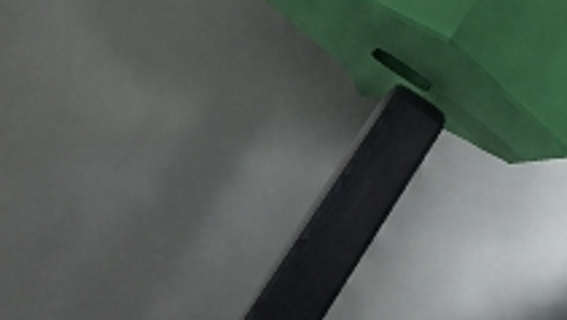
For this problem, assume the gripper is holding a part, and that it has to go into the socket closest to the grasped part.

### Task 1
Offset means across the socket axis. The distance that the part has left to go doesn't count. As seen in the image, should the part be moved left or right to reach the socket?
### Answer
Left
